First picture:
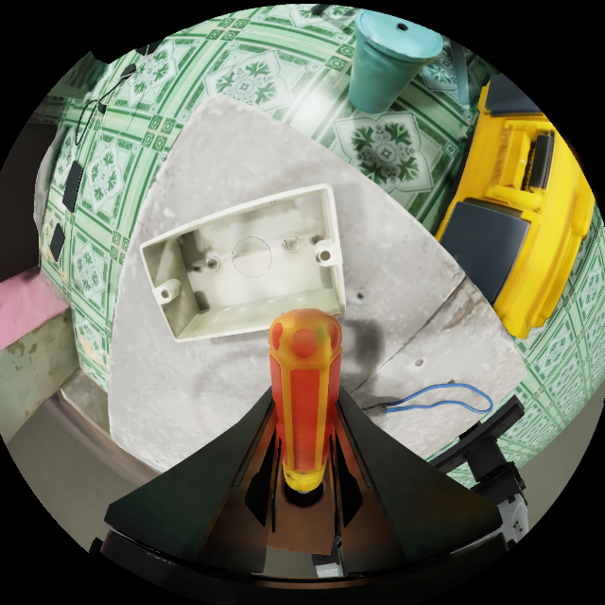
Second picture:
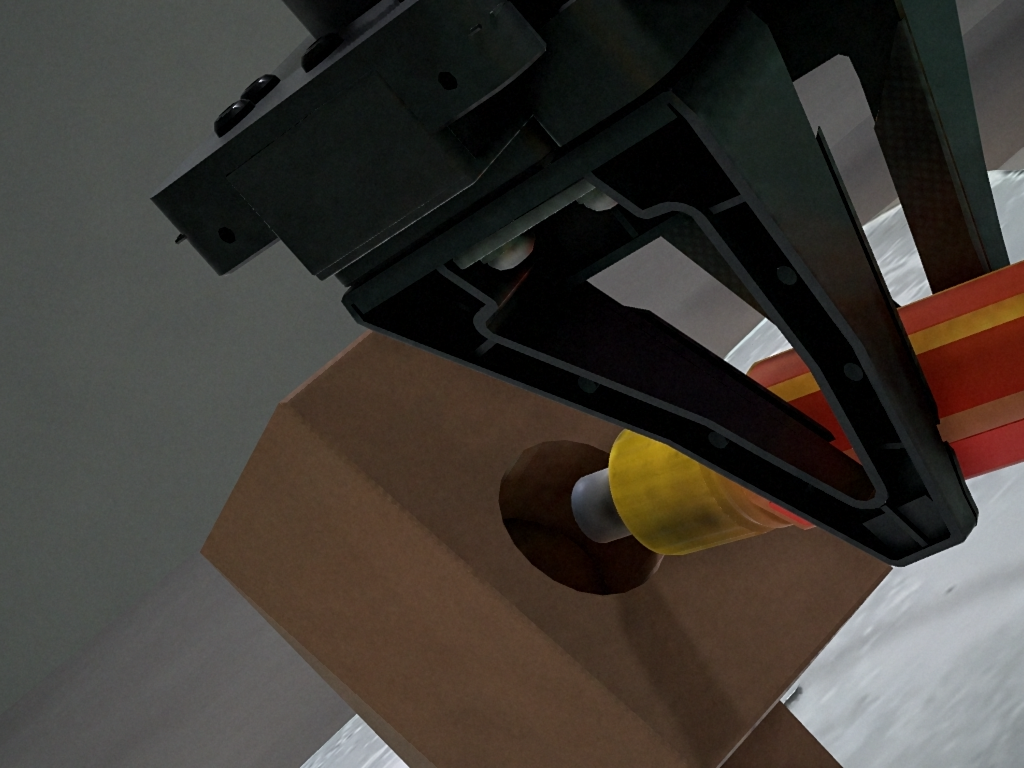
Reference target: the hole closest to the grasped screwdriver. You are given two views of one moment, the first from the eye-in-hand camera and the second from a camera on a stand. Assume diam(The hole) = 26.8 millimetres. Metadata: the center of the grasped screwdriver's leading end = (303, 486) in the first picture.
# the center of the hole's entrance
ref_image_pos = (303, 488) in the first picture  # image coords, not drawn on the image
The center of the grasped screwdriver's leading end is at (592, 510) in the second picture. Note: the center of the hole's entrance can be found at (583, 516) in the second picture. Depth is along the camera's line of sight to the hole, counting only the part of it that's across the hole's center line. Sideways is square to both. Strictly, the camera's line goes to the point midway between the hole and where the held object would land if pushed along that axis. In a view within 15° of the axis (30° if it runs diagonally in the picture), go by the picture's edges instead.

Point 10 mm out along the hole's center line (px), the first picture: (302, 487)
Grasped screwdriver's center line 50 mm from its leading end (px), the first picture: (303, 437)
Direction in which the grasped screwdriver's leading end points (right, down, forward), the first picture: [0.00, 0.96, 0.29]
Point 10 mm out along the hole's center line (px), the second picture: (609, 479)
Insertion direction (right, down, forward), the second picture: [-0.36, 0.57, 0.74]
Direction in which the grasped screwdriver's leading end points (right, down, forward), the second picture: [-0.66, 0.27, 0.70]
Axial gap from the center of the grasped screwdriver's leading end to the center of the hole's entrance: 0.28 cm
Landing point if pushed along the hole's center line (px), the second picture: (585, 520)
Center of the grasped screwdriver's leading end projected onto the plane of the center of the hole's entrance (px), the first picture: (303, 487)
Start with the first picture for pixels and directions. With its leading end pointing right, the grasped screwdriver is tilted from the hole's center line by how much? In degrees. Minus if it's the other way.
-1
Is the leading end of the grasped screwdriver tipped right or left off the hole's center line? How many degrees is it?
Left, 1 degree
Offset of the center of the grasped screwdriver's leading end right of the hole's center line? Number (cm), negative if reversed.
+0.04
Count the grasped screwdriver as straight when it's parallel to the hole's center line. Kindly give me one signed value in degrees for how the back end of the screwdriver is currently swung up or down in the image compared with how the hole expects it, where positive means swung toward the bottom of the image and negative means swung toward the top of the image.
-25°
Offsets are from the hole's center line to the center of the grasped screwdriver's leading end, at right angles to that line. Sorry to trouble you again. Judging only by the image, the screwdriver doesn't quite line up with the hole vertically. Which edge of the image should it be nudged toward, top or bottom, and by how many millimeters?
Bottom, 0.6 mm
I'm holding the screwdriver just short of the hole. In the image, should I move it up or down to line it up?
down
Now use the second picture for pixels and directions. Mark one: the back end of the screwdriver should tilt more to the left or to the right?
left
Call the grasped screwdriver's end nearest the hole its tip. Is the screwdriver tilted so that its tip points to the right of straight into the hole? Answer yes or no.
no
